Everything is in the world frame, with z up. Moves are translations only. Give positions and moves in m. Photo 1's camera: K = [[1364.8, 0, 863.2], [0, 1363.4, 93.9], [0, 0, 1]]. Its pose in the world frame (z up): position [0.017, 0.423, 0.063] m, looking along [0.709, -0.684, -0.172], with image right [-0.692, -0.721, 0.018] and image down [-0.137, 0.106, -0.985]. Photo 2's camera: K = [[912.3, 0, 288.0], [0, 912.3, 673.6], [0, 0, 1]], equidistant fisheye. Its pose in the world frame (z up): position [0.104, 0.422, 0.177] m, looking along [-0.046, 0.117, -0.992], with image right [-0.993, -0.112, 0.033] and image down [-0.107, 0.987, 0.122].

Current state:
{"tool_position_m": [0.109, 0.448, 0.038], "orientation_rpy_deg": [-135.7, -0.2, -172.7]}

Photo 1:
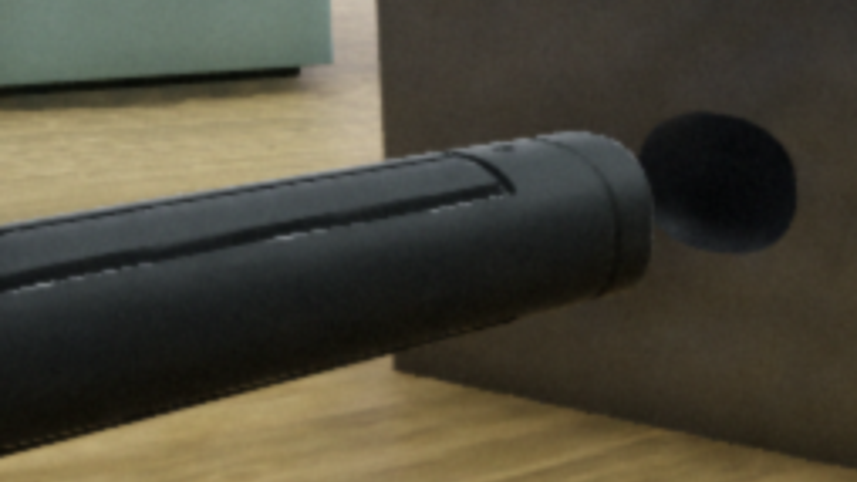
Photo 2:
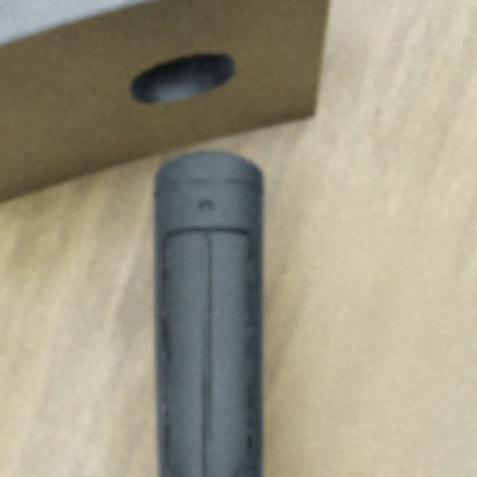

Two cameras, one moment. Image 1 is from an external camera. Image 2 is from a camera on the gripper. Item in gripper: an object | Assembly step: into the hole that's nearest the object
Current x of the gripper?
0.109
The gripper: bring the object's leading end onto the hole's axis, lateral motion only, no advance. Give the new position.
[0.109, 0.448, 0.036]
